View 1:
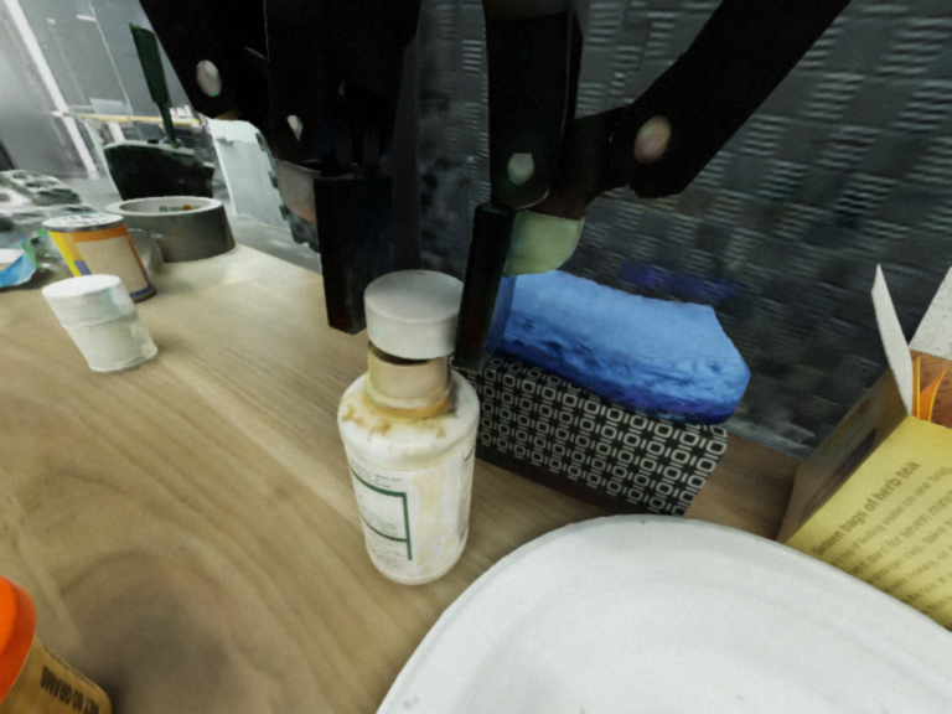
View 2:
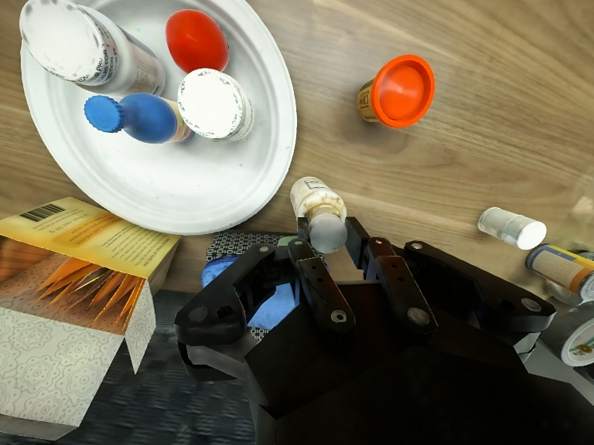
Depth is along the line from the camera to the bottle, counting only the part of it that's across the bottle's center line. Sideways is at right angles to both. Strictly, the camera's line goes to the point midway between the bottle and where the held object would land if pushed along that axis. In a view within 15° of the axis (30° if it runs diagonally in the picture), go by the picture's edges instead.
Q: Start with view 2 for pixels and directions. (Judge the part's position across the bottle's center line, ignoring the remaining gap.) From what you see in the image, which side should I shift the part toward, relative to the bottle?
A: The right
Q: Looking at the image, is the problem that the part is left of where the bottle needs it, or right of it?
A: It's left of it.
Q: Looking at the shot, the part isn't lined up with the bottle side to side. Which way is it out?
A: Left
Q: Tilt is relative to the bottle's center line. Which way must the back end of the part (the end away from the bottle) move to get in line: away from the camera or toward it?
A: Away from the camera
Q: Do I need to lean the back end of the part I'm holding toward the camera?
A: No.
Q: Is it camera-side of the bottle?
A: No.
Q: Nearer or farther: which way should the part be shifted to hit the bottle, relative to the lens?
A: Nearer
